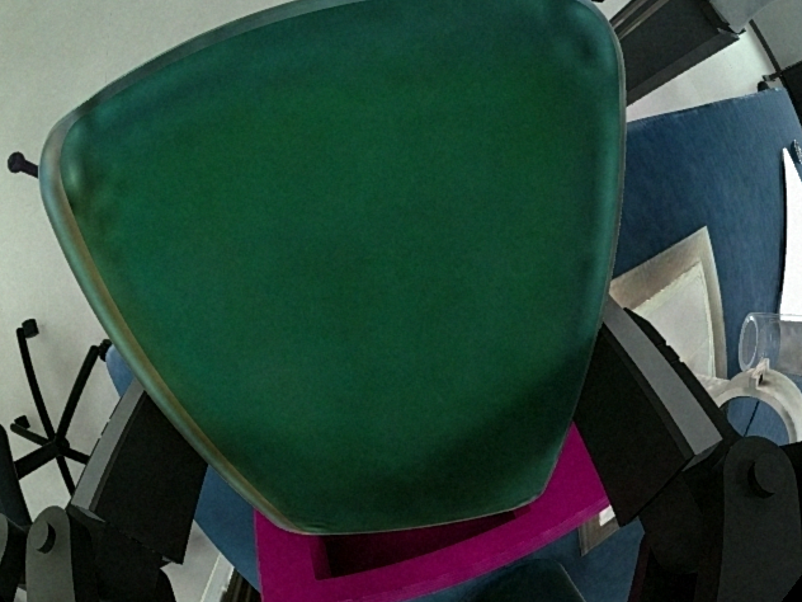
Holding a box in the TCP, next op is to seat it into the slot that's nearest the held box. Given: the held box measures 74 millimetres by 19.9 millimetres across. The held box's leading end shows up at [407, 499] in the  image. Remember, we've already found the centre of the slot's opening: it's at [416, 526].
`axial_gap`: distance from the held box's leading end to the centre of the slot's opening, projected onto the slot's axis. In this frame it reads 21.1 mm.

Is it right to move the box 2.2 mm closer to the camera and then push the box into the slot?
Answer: Not yet. Roll the box 12° counterclockwise, as seen from its back end. Then make that move, and slide it straight in.
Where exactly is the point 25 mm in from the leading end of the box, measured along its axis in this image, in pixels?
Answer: [394, 460]
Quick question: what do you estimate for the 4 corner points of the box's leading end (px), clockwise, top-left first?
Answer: [304, 480], [508, 451], [525, 507], [299, 535]
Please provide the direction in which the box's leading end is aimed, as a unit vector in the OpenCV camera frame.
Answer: [0.16, 0.84, 0.52]
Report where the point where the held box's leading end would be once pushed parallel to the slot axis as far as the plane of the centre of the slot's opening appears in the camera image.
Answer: [414, 521]
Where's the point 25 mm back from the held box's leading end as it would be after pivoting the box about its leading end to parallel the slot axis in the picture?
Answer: [395, 461]
